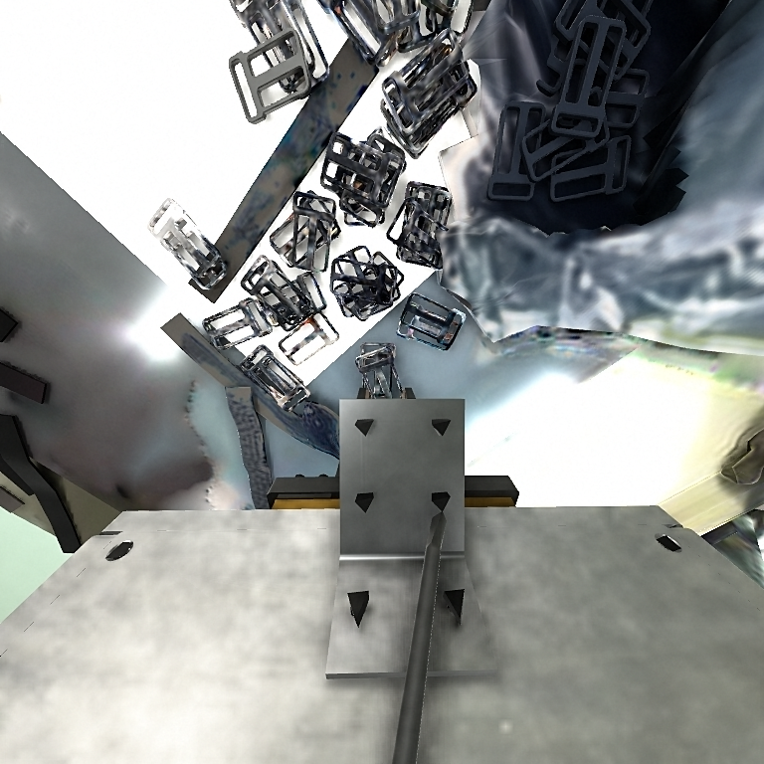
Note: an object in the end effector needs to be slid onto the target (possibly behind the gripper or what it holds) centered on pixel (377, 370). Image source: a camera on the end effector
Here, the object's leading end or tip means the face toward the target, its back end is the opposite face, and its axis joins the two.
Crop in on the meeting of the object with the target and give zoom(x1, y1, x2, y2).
zoom(320, 300, 440, 420)
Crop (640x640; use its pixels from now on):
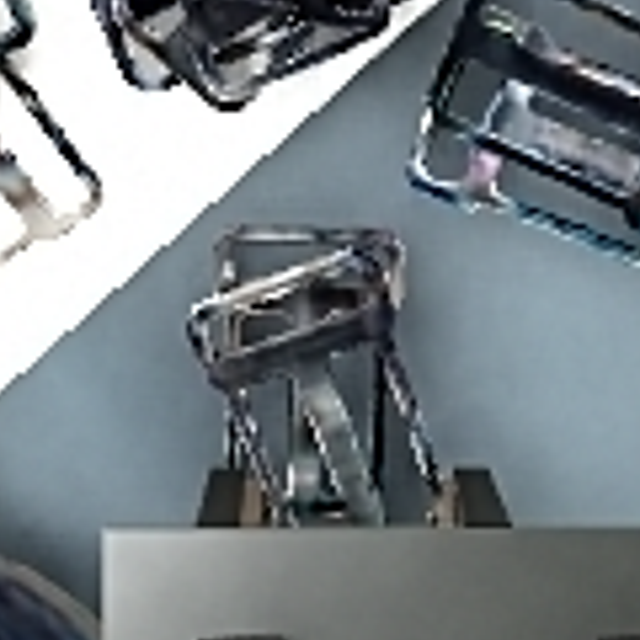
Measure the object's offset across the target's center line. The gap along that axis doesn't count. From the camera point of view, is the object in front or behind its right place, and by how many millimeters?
Behind, 2.1 mm
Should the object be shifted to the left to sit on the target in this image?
Yes
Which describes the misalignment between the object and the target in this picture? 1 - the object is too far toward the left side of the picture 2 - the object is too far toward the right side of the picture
2
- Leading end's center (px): (331, 421)
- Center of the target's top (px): (306, 378)
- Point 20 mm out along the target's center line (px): (308, 433)
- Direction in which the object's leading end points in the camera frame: [-0.02, -0.36, 0.93]
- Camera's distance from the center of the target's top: 15.9 cm
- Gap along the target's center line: 10.4 mm
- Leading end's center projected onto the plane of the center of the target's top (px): (329, 393)
